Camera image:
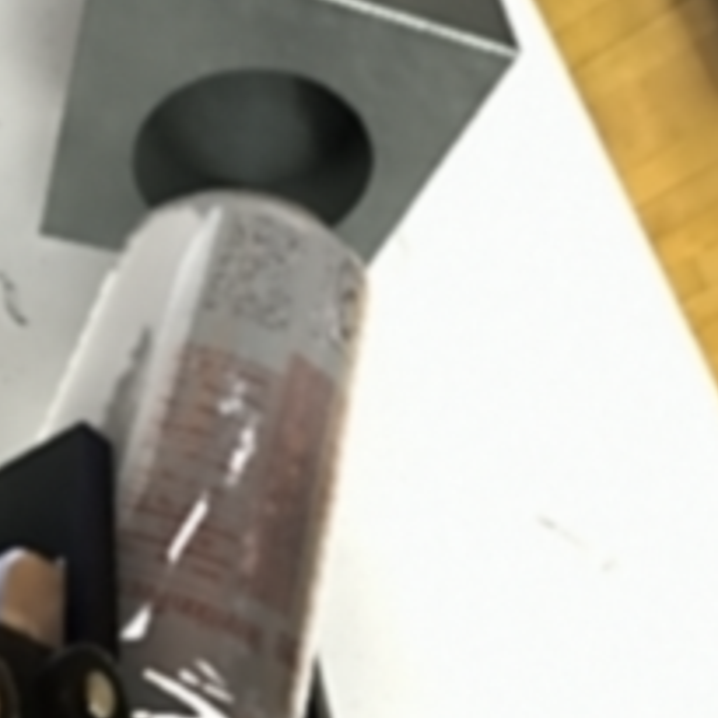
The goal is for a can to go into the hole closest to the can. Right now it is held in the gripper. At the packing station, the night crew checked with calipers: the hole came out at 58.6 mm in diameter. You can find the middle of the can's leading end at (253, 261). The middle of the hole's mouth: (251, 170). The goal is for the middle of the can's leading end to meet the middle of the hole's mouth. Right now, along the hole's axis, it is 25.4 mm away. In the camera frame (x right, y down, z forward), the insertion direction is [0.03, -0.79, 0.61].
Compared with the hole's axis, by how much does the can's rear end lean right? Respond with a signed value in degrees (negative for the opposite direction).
-13
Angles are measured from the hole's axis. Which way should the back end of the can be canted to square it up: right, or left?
It should be canted right.
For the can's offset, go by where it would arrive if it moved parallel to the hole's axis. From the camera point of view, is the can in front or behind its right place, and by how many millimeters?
Behind, 4.7 mm
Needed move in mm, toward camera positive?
4.7 mm
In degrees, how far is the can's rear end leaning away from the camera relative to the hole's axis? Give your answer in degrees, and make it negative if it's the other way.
1
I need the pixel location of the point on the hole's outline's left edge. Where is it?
(132, 171)
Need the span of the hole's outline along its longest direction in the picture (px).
242
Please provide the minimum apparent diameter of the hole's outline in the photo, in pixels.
182
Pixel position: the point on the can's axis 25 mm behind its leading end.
(226, 349)
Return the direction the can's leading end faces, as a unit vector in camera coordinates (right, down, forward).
[0.25, -0.79, 0.57]
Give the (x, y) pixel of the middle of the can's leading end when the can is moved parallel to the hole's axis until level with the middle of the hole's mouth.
(252, 184)
